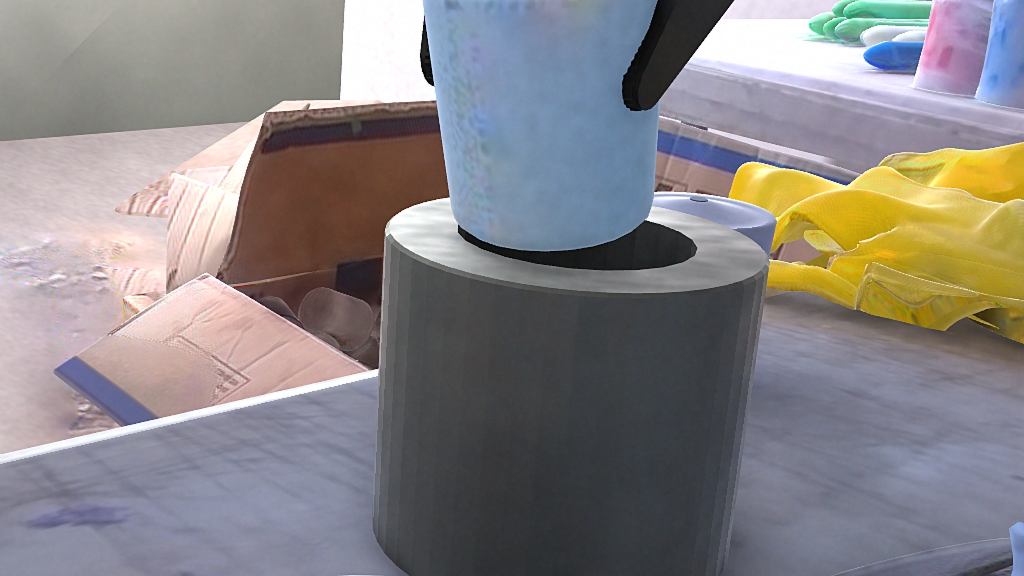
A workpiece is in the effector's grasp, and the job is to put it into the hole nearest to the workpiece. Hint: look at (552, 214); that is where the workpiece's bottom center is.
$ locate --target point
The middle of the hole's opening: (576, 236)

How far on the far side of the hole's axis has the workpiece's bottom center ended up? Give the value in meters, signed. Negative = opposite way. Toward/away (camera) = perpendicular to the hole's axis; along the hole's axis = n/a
-0.003
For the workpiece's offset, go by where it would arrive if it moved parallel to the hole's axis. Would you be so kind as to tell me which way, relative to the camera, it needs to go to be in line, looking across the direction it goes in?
Away from the camera
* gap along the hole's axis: 0.004 m
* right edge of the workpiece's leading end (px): (651, 212)
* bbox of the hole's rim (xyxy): [457, 207, 697, 270]
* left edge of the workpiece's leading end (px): (454, 216)
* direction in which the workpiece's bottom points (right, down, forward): [0.05, 0.90, 0.43]
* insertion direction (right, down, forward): [-0.07, 0.95, 0.29]
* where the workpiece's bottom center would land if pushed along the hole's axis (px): (550, 237)
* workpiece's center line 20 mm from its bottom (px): (548, 99)
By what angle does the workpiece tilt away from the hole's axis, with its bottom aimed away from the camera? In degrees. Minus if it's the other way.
+9
